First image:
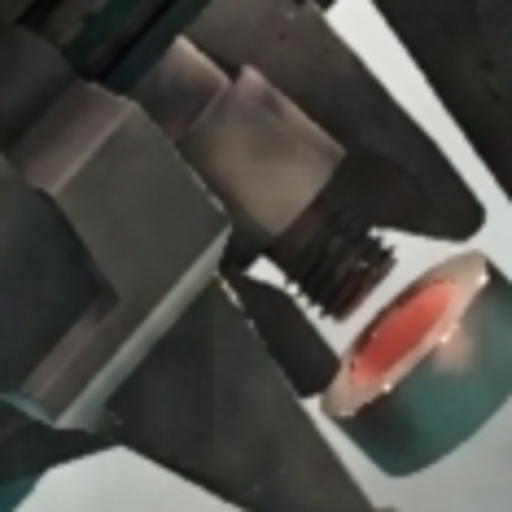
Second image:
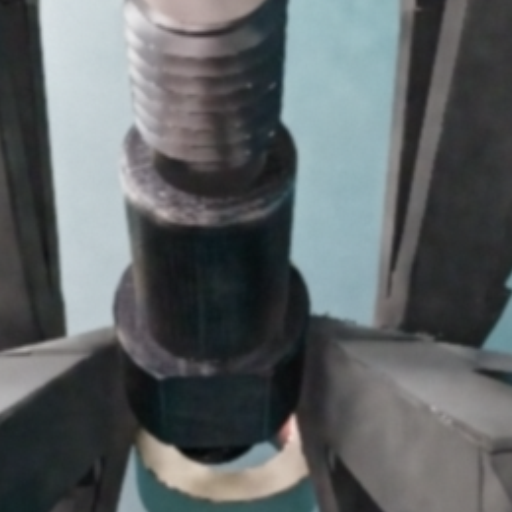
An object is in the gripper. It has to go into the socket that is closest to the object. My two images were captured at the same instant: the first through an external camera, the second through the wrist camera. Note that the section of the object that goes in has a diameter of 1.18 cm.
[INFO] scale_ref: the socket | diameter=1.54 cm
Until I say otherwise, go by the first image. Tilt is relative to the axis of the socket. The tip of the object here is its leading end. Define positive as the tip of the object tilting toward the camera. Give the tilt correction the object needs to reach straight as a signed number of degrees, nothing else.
-13
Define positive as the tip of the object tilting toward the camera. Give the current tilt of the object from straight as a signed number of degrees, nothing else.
13
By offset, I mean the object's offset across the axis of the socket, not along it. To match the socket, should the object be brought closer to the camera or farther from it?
Closer
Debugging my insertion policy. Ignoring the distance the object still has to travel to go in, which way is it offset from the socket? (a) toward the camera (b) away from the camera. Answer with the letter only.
b
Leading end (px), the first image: (372, 291)
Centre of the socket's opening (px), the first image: (402, 331)
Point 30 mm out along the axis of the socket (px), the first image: (212, 140)
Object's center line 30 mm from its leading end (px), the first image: (166, 111)
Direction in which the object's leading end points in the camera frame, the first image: [0.75, 0.66, 0.07]
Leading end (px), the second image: (212, 426)
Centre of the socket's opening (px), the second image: (230, 424)
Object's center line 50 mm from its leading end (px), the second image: (206, 140)
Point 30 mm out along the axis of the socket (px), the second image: (233, 238)
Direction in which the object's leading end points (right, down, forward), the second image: [-0.02, 0.53, 0.85]
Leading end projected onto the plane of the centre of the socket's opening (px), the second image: (212, 449)
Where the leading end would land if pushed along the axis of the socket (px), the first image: (398, 318)
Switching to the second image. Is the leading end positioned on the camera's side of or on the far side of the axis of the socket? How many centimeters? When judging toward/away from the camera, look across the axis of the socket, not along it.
Camera's side, 0.4 cm
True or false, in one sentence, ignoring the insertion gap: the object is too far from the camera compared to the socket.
False, it is not too far from the camera.
